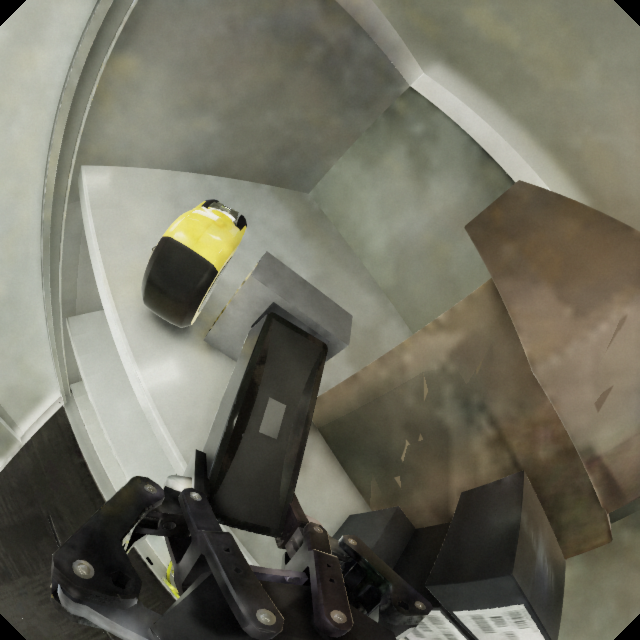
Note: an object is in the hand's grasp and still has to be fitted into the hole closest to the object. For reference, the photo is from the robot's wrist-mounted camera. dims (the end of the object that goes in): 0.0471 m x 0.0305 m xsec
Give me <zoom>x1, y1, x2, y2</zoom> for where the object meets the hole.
<zoom>50, 220, 440, 610</zoom>
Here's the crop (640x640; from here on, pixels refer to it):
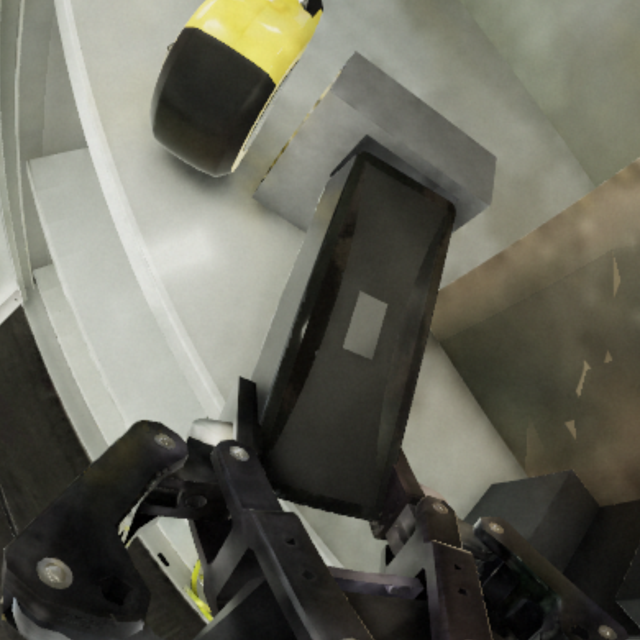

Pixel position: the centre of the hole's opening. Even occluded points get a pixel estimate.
(392, 187)

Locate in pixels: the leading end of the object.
(391, 191)

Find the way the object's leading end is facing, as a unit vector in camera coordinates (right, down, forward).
[0.20, -0.76, 0.61]

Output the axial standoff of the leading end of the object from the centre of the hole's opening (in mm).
5.9

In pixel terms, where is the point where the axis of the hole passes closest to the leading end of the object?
(389, 197)

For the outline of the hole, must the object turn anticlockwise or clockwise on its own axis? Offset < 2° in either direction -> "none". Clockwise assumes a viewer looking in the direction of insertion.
none

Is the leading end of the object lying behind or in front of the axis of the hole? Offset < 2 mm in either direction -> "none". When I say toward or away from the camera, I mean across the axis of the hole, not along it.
In front

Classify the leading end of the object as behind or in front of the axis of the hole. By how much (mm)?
3.7 mm in front

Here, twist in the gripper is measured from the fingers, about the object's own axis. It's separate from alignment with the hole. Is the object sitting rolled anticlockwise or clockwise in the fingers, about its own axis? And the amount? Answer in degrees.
1° clockwise

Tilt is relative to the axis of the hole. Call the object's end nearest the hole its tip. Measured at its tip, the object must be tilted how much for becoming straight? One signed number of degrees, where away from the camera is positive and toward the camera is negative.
+12°

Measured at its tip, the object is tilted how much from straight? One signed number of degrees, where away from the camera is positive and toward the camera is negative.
-12°

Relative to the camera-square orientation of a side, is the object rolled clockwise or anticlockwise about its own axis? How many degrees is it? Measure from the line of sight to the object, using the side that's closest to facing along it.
21° clockwise
